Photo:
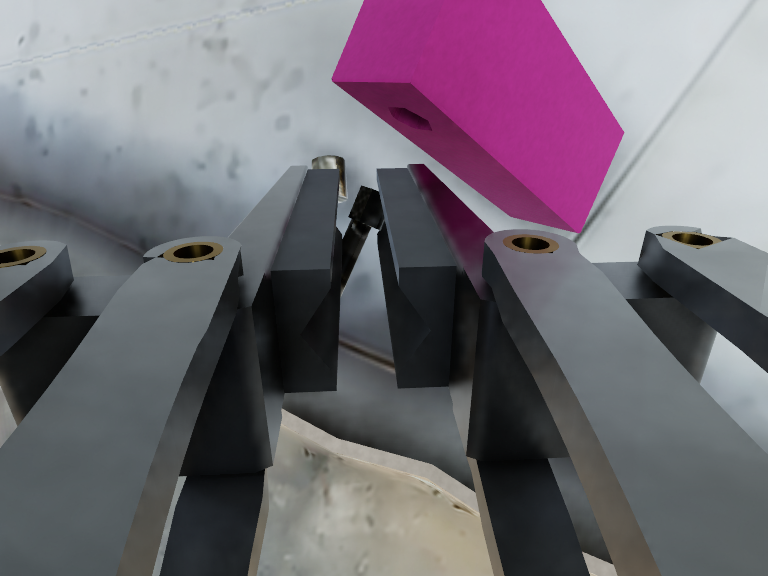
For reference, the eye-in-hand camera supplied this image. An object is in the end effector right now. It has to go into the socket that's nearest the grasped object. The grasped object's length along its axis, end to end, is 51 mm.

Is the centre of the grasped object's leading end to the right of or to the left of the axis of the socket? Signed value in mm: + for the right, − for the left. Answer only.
-0.3
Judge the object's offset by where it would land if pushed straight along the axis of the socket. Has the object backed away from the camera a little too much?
No
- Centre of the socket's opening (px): [410, 118]
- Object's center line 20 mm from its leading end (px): [346, 266]
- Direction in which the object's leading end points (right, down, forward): [0.40, -0.91, -0.08]
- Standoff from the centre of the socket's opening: 20.3 mm
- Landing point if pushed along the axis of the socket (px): [410, 116]
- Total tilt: 3°
